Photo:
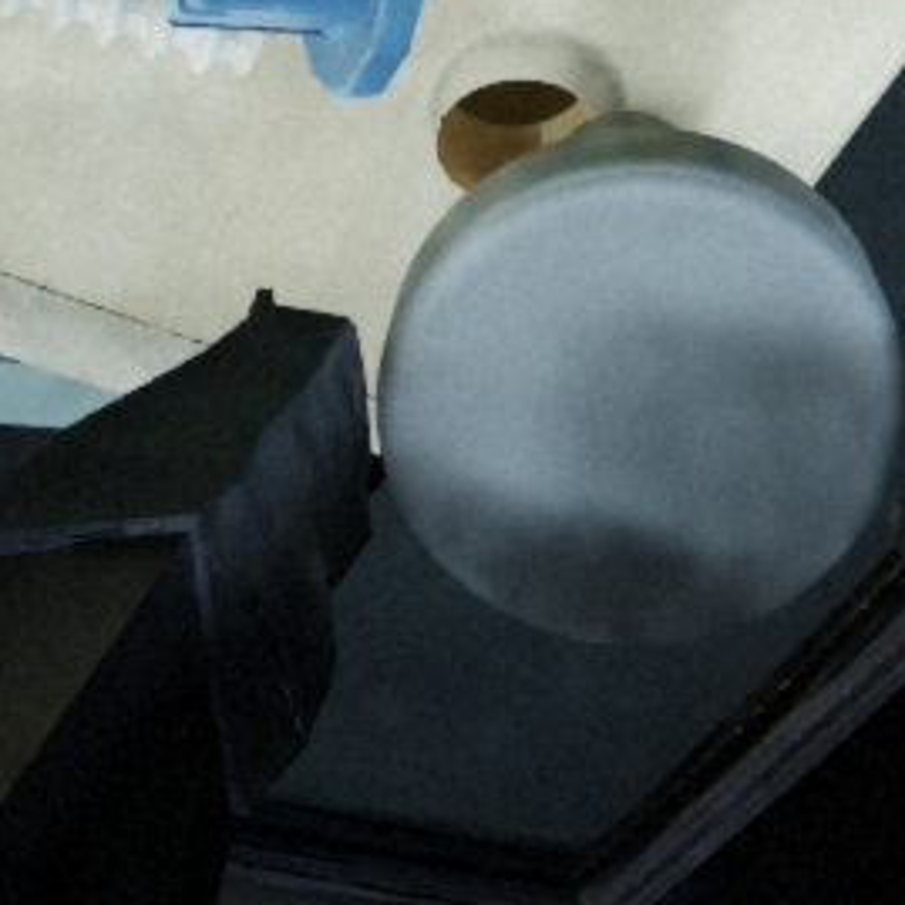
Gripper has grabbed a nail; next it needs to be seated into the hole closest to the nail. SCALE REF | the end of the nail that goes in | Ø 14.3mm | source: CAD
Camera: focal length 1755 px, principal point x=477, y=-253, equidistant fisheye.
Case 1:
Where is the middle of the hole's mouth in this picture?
x=518, y=144
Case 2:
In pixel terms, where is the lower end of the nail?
x=625, y=184
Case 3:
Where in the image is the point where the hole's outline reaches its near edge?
x=512, y=79
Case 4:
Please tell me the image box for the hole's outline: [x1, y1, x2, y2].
[436, 80, 601, 203]
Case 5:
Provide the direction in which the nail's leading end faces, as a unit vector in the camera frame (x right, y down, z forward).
[0.06, -0.02, 1.00]
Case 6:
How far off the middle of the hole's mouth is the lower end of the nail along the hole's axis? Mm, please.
7.0 mm
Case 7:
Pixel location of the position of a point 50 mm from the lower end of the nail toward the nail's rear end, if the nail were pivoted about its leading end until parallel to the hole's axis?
x=677, y=654
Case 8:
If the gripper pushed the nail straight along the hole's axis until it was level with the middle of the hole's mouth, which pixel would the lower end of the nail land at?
x=619, y=134
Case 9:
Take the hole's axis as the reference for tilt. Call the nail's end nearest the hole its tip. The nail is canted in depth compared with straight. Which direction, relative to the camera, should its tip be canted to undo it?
Toward the camera
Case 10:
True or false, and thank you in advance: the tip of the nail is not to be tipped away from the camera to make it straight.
True
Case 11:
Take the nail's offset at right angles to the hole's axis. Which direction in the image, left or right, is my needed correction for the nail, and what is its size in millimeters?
Left, 9.4 mm
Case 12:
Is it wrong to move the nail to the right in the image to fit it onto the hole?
Yes
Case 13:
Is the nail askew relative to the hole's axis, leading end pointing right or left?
right
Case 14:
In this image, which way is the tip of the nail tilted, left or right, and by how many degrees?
Right, 2 degrees
